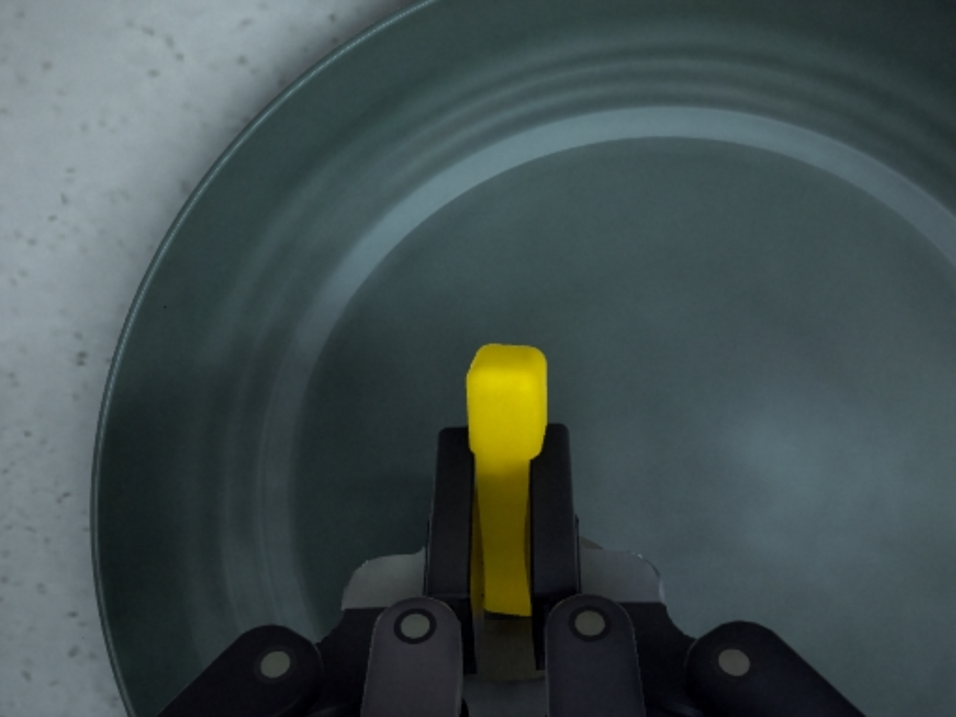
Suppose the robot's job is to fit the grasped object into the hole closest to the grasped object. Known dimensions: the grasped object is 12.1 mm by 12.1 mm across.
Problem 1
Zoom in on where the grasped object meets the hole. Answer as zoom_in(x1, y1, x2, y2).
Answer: zoom_in(300, 290, 680, 670)
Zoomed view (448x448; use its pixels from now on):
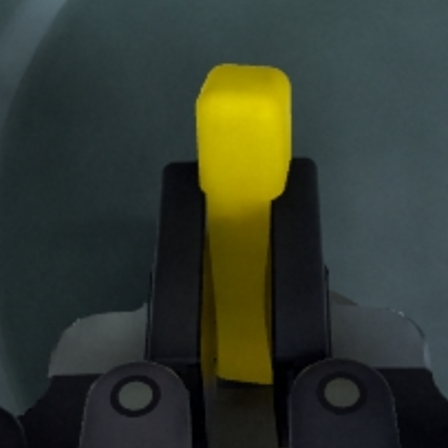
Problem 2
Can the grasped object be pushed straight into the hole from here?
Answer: No. Tilt the grasped object's back end 3.2° left and 5.3° away from the camera, pivoting on its leading end. Roll it 8.6° counterclockwise, as seen from its back end. Move the grasped object 3.7 mm away from the camera. Then push it straight in.
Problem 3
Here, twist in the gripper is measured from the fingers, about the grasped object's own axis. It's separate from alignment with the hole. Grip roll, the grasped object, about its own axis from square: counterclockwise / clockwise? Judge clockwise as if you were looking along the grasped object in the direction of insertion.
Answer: Clockwise
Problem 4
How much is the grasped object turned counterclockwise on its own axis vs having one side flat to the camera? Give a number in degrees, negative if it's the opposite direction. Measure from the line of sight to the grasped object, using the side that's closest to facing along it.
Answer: -11.2
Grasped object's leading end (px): (251, 362)
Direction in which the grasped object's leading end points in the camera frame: [0.04, 0.86, 0.50]
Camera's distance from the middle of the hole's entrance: 19.0 cm
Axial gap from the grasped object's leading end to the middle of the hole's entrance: 2.4 mm
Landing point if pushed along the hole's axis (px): (252, 373)
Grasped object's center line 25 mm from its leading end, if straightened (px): (237, 231)
